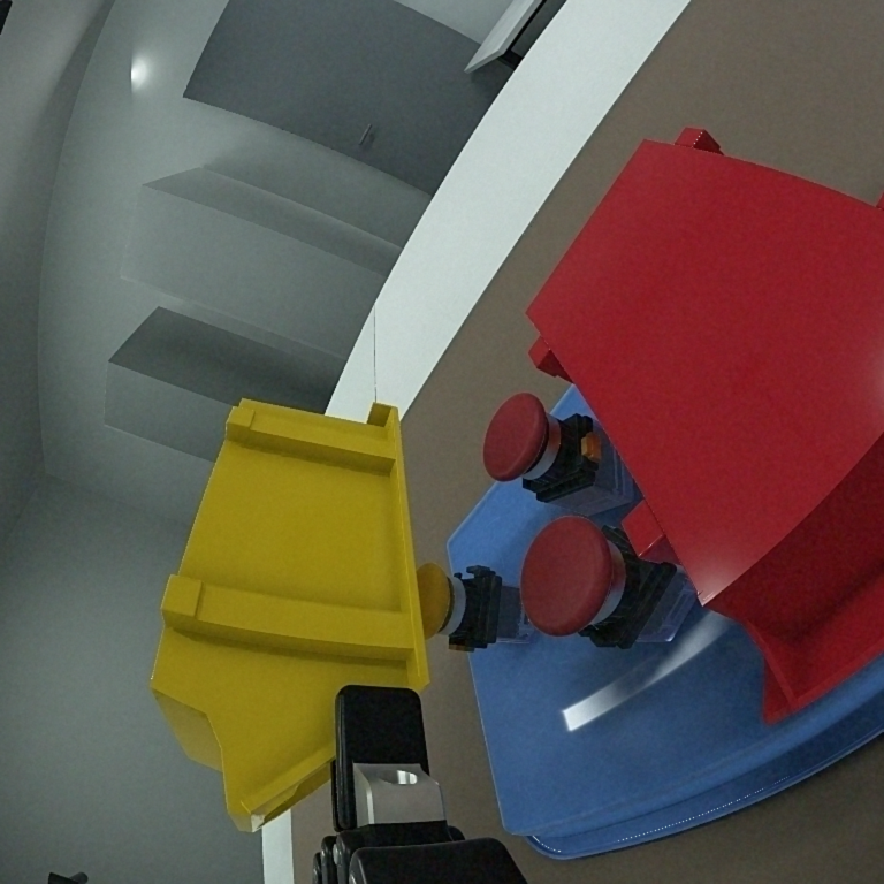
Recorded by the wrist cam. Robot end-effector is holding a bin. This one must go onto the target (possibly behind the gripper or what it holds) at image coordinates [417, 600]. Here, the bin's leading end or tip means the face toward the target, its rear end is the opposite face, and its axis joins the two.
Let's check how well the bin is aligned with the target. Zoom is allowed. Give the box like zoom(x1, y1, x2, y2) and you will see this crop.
zoom(40, 360, 520, 840)
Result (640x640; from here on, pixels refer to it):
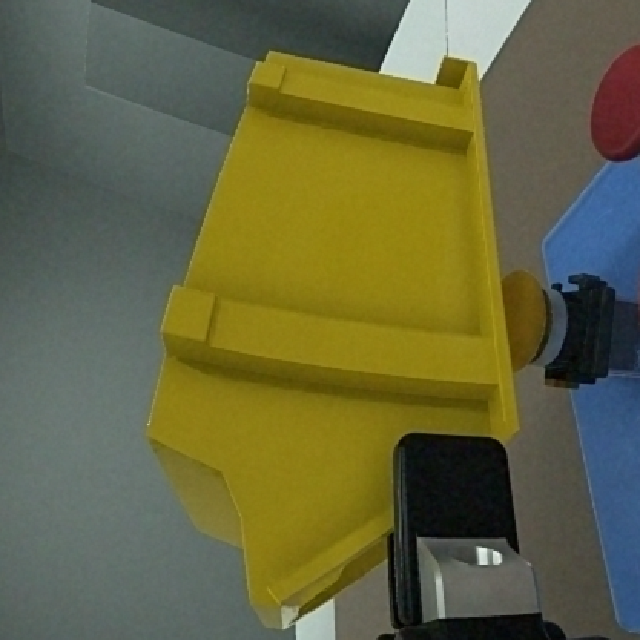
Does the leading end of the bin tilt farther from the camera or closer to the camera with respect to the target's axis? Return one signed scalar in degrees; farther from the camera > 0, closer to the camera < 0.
-8
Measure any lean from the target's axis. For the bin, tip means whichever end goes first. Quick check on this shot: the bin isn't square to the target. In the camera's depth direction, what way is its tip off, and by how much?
Toward the camera, 8°
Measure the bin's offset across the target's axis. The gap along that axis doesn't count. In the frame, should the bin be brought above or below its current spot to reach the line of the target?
Below
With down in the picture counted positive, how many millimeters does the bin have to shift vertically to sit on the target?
2.0 mm
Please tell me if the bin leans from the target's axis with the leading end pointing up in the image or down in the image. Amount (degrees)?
4° up
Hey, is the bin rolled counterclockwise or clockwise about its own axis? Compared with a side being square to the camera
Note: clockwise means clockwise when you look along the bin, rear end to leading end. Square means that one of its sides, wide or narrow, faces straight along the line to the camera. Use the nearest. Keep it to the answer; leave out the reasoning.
counterclockwise
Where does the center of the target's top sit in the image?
[503, 320]
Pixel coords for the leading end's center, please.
[444, 303]
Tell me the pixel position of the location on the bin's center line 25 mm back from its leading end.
[373, 293]
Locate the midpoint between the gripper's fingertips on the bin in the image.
[444, 453]
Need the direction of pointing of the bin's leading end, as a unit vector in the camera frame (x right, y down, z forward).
[0.93, 0.20, 0.31]
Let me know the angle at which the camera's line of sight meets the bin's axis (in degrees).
77
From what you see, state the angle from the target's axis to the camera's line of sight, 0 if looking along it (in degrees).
64
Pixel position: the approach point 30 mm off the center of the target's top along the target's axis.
[426, 306]
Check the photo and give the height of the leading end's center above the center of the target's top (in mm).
24.3
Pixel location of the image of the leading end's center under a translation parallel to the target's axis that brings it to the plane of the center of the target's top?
[506, 315]
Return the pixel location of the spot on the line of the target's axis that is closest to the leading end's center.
[441, 309]
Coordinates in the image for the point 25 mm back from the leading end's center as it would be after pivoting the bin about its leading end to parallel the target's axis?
[375, 288]
